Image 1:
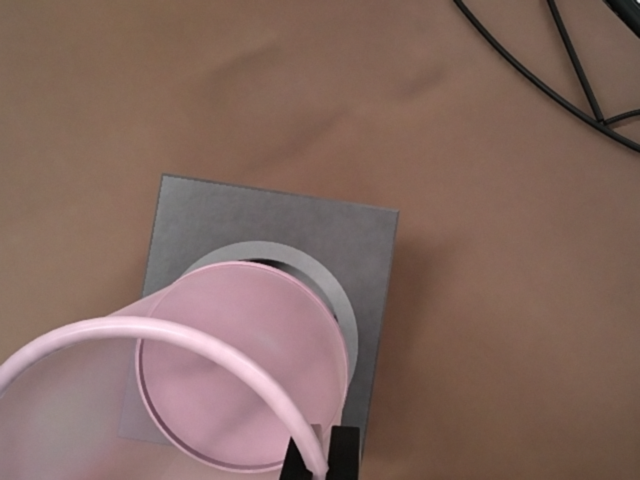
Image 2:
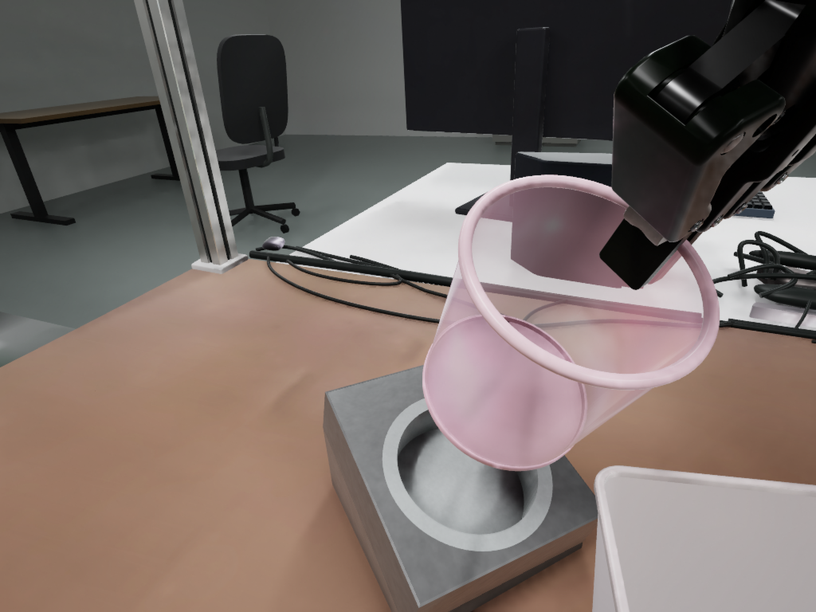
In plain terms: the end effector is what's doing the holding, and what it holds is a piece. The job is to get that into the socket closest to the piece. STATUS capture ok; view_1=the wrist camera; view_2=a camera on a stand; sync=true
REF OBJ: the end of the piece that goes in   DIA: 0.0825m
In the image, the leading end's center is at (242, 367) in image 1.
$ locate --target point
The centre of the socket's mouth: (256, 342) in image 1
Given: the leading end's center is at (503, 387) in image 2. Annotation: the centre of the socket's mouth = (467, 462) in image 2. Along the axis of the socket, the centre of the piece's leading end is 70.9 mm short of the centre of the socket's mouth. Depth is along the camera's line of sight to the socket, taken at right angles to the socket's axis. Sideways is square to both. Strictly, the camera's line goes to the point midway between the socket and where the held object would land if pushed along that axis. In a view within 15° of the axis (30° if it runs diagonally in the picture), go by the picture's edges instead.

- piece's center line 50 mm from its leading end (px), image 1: (200, 424)
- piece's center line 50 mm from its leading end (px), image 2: (540, 335)
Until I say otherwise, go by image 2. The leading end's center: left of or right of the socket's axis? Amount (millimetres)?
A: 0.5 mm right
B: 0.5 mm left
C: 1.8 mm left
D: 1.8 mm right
D
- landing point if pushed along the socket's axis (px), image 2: (471, 463)
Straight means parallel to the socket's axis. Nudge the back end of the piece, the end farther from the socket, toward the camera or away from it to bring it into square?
Away from it
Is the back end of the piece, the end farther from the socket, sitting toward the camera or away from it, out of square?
Toward the camera
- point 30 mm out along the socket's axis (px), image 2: (480, 433)
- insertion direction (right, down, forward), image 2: [-0.15, 0.74, 0.66]
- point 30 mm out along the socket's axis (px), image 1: (250, 350)
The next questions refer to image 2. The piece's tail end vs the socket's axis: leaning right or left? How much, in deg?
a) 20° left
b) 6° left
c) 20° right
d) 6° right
d
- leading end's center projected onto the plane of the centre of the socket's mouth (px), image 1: (259, 345)
